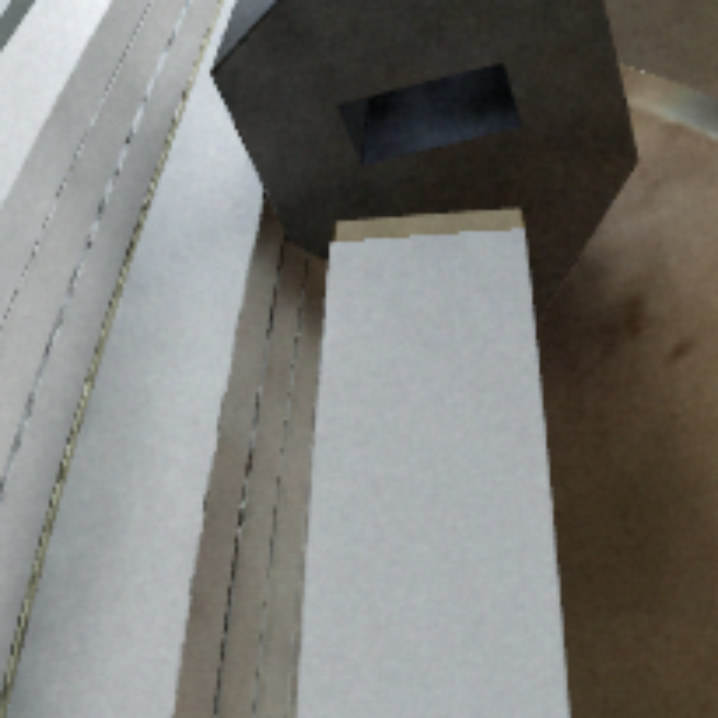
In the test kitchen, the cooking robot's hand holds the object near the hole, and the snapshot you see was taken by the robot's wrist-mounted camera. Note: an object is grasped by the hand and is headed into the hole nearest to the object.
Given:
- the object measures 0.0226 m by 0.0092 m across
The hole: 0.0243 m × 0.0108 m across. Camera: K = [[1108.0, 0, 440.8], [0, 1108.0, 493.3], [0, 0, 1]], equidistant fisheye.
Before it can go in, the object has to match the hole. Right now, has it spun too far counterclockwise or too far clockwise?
clockwise
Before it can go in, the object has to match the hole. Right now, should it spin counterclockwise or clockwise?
counterclockwise
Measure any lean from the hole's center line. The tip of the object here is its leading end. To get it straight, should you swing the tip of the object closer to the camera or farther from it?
farther
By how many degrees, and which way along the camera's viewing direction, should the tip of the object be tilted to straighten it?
4° away from the camera
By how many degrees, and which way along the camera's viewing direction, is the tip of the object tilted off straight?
4° toward the camera
